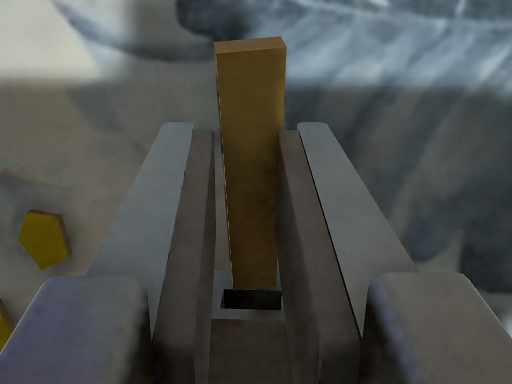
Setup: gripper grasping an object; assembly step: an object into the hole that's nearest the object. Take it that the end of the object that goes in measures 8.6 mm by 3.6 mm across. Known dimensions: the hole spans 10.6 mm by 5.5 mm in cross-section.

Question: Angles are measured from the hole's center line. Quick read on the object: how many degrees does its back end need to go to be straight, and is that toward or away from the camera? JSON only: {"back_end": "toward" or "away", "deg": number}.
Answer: {"back_end": "away", "deg": 11}
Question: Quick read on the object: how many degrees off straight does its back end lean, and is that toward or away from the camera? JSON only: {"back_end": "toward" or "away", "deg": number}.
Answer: {"back_end": "toward", "deg": 11}
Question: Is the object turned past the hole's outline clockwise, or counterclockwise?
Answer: counterclockwise
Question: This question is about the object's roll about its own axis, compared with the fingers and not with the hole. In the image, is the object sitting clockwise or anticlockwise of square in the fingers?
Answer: anticlockwise
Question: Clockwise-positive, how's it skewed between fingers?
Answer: -8°
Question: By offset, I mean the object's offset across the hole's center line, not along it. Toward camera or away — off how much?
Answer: 4.4 mm away from the camera.
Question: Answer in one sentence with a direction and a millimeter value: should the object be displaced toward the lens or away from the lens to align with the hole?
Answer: It should be displaced 4.4 mm toward the lens.
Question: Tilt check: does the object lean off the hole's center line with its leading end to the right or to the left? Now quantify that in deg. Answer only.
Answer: 0°
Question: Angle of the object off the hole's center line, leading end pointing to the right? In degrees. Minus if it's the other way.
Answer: 0
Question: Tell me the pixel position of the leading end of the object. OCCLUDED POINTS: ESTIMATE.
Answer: [253, 281]
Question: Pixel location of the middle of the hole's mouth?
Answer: [251, 299]
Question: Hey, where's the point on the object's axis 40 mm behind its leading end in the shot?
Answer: [250, 85]
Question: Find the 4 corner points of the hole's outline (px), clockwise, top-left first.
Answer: [223, 289], [281, 290], [280, 310], [219, 308]
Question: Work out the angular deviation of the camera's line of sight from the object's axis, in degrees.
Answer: 43°
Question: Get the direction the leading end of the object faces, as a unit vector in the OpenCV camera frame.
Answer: [0.01, 0.78, 0.62]
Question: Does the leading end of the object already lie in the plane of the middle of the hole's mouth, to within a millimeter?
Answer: yes
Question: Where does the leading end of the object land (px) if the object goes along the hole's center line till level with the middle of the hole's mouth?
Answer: [253, 284]
